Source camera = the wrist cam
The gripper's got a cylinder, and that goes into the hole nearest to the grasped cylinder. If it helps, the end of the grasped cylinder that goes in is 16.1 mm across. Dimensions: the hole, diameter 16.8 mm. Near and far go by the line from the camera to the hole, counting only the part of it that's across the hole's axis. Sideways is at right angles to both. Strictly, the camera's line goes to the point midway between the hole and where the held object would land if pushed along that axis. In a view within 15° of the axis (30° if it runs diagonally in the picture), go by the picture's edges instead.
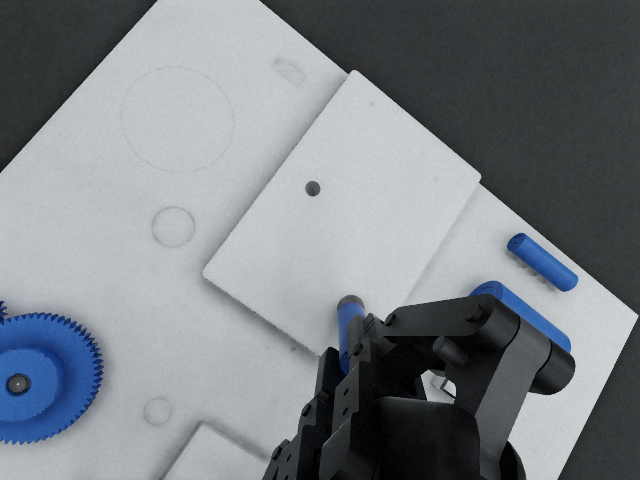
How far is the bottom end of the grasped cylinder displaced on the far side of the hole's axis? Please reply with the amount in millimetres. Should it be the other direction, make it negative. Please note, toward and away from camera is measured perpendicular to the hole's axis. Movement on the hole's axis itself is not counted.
-0.8
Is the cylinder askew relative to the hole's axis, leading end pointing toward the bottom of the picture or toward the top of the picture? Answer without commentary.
Up
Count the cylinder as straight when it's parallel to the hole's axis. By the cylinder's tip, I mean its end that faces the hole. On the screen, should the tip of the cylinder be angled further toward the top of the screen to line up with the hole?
No
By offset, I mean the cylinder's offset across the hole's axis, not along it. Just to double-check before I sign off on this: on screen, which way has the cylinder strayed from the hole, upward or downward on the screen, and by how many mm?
Downward, 2.8 mm
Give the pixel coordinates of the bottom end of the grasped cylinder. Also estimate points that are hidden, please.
(350, 314)
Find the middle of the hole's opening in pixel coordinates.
(350, 309)
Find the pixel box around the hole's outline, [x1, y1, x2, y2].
[337, 295, 364, 324]
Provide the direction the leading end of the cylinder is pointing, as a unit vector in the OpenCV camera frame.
[0.00, -0.25, 0.97]
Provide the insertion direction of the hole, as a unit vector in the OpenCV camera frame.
[-0.23, 0.06, 0.97]
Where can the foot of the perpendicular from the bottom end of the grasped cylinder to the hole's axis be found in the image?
(353, 310)
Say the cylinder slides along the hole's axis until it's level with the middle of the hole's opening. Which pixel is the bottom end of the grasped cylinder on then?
(348, 313)
